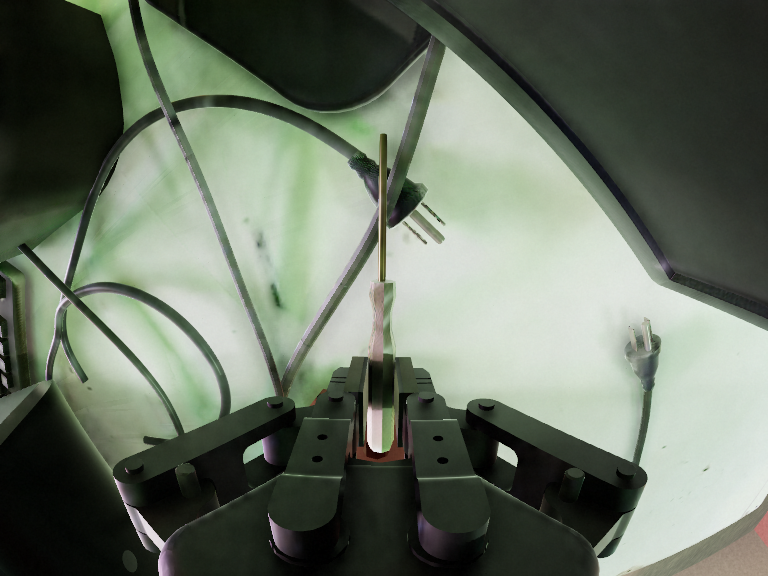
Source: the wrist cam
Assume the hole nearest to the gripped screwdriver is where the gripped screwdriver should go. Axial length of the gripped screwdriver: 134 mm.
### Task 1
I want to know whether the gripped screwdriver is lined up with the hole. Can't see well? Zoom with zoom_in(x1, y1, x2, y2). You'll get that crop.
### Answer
zoom_in(300, 360, 450, 510)
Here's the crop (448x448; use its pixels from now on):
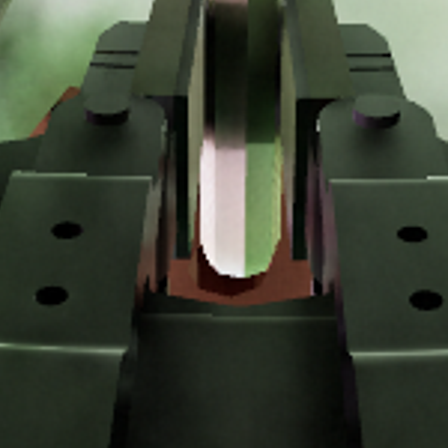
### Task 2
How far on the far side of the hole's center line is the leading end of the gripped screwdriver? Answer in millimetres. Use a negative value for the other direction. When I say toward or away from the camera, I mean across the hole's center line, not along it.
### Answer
-6.9
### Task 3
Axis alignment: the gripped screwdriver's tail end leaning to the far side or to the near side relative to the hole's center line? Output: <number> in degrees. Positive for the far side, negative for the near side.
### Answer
8
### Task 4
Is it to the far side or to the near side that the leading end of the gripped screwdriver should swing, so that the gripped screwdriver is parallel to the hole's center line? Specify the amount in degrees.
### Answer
far side, 8 degrees
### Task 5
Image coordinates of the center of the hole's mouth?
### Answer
(227, 267)
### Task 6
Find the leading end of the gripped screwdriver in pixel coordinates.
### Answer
(240, 258)
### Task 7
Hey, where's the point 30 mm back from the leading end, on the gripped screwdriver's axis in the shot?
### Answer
(240, 83)
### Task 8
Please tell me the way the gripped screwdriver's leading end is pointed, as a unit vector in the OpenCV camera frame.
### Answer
[-0.01, 0.98, 0.17]
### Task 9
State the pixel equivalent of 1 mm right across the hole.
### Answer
6.2
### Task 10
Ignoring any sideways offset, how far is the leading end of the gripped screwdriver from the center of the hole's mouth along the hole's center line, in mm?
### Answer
8.3 mm
